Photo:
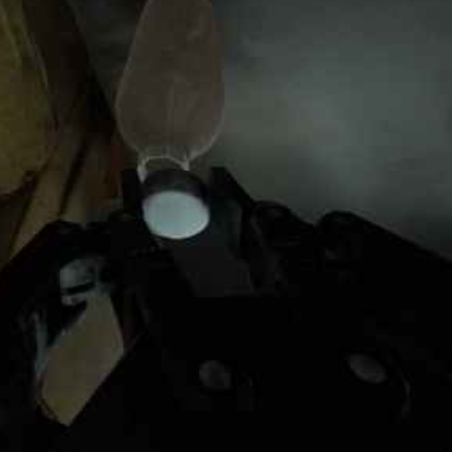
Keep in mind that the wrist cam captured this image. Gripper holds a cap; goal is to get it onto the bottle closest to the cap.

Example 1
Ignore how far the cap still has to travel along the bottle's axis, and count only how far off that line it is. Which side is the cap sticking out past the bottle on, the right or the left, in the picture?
right
